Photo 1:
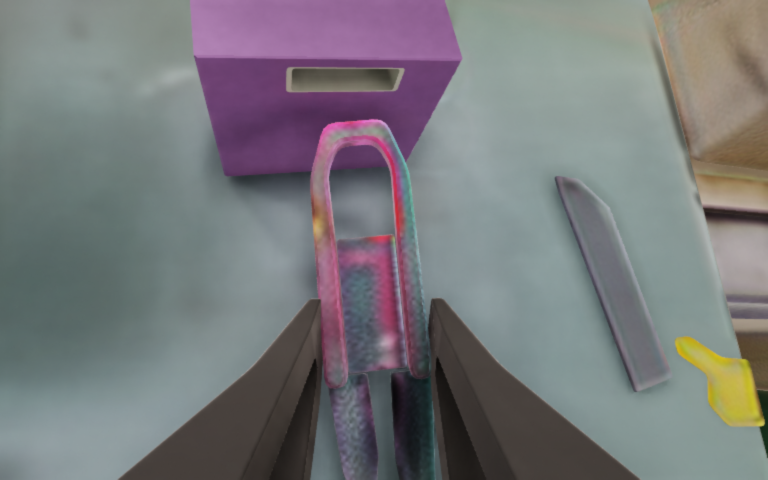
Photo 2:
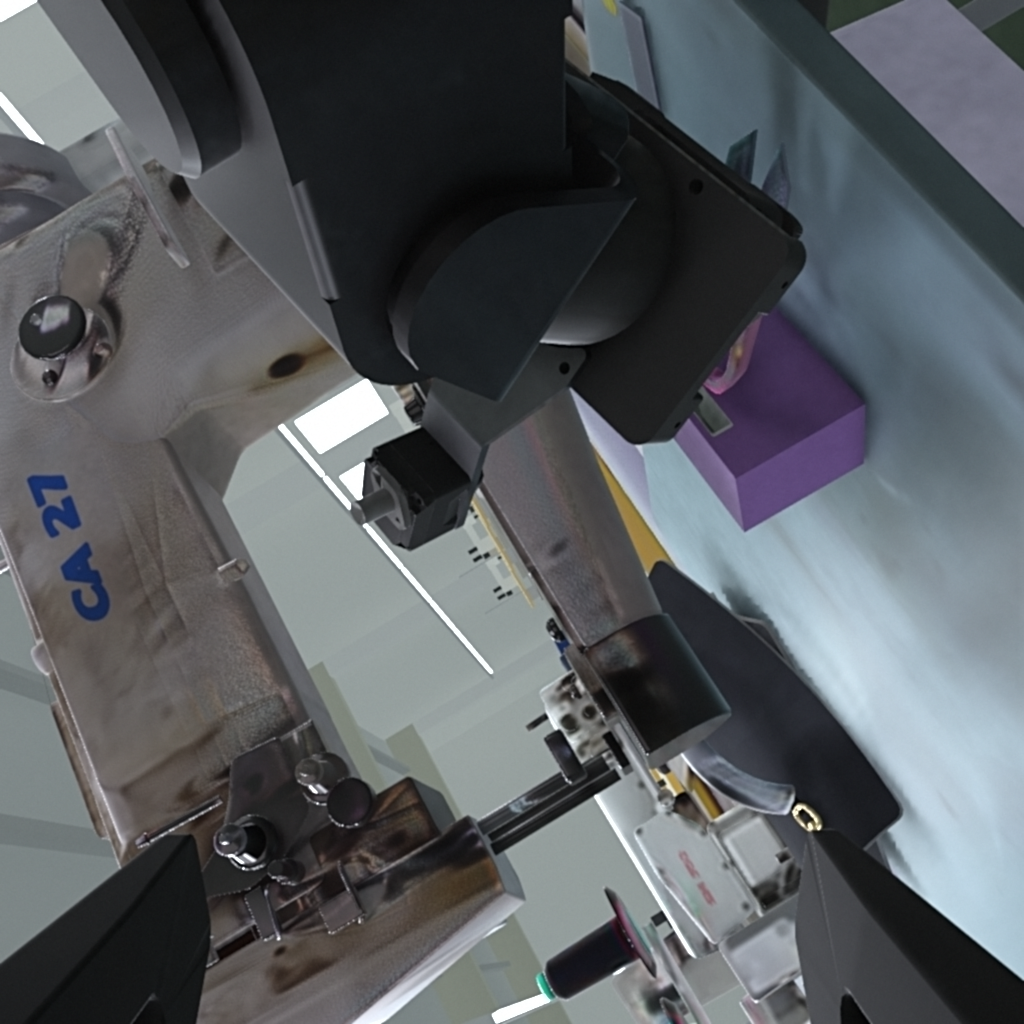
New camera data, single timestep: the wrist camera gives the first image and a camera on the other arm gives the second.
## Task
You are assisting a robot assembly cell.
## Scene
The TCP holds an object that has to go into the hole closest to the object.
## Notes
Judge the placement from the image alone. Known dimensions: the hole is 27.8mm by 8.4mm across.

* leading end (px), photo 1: (354, 124)
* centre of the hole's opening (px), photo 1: (345, 80)
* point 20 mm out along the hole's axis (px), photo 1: (359, 146)
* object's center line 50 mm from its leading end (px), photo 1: (372, 311)
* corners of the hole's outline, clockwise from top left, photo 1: (292, 68), (400, 69), (392, 90), (291, 91)
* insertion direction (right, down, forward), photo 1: [-0.19, -0.94, 0.30]
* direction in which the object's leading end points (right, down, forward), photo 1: [-0.10, -0.99, 0.03]
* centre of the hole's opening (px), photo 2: (702, 404)
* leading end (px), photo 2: (709, 380)
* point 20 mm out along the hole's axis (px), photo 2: (696, 373)
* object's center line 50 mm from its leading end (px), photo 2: (732, 278)
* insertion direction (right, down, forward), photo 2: [0.26, 0.49, 0.83]
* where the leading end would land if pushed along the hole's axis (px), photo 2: (712, 395)
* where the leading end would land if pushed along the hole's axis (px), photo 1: (348, 93)

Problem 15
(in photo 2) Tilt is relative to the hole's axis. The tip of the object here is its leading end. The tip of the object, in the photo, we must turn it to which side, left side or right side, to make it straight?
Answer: right

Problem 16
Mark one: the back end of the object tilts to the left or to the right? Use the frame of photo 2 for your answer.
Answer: right

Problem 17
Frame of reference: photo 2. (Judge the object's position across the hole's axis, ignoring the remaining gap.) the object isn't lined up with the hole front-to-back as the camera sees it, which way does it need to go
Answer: forward, toward the camera

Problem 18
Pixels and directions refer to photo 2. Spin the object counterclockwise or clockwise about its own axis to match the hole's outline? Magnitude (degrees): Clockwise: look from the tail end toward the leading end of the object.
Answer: clockwise, 13°

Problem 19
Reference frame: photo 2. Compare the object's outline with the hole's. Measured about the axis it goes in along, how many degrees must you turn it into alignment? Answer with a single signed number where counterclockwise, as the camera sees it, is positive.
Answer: -13 degrees

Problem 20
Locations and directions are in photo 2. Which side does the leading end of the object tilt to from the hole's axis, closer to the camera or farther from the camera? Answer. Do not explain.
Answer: closer

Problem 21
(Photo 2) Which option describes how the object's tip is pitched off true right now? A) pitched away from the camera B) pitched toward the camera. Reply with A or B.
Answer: B
